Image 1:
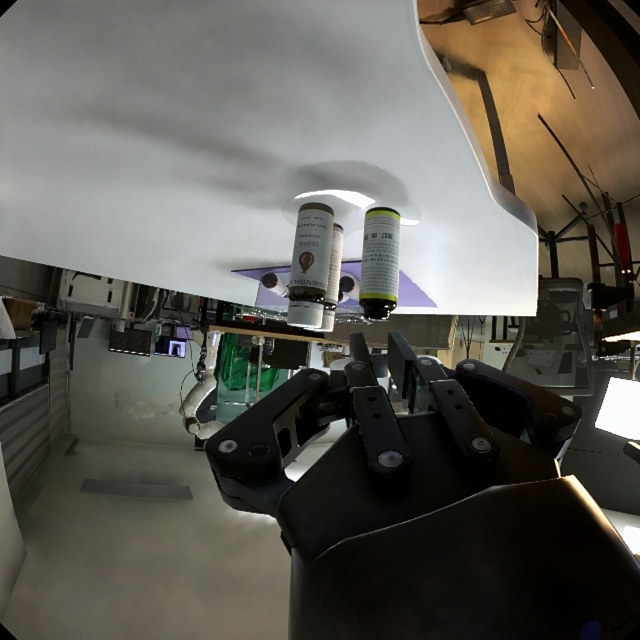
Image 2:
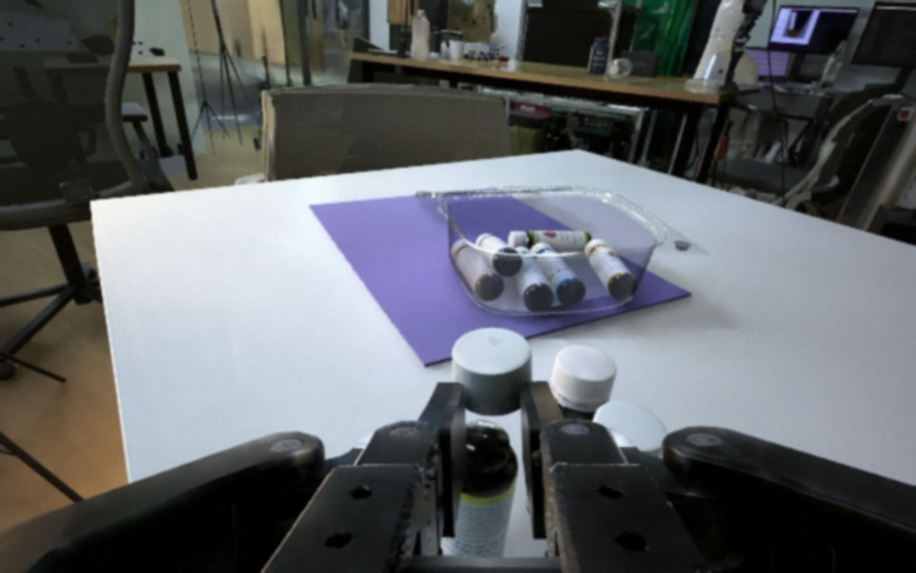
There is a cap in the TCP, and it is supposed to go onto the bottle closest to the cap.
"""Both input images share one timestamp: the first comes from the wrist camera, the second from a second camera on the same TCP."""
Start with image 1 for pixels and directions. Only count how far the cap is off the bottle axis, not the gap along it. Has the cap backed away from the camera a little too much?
No

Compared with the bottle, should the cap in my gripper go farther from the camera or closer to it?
It should go farther from the camera.

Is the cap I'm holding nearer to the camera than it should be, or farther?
It's nearer than it should be.

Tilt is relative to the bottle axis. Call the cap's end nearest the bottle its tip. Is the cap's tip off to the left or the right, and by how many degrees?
The left, 7°
